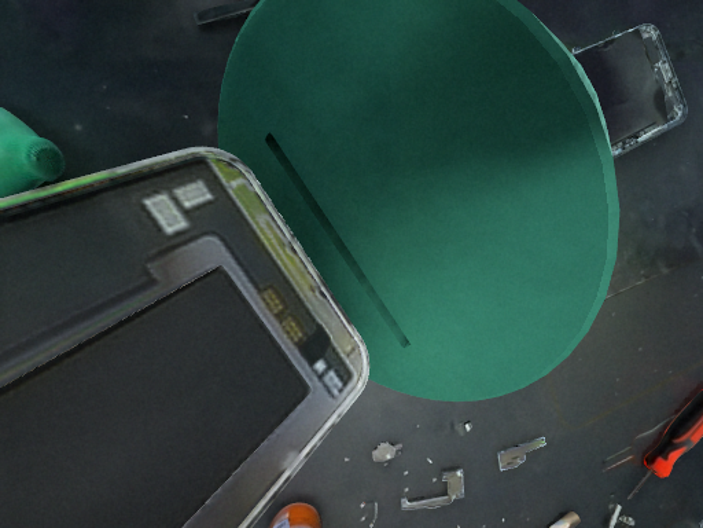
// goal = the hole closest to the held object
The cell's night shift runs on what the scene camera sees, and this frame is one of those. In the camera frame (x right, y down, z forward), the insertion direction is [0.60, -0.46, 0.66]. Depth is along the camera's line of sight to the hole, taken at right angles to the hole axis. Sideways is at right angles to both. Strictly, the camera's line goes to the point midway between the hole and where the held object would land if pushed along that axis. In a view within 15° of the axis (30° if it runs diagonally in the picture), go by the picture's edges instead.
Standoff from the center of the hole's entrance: 11 mm

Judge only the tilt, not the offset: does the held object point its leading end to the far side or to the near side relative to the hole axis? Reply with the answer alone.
Near side

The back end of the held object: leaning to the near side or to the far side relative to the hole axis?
Far side
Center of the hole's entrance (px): (339, 245)
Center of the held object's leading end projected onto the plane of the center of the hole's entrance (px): (337, 244)

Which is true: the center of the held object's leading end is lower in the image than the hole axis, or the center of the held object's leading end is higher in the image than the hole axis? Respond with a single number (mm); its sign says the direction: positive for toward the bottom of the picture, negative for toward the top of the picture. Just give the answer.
-1
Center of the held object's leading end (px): (312, 260)

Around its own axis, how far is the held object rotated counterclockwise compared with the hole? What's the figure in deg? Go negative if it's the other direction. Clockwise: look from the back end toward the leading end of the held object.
-2

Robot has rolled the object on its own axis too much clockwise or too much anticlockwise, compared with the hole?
clockwise
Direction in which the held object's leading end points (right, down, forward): [0.66, -0.49, 0.57]
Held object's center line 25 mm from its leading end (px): (231, 313)
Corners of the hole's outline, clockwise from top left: (269, 131), (412, 347), (403, 348), (264, 140)
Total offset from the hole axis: 1 mm
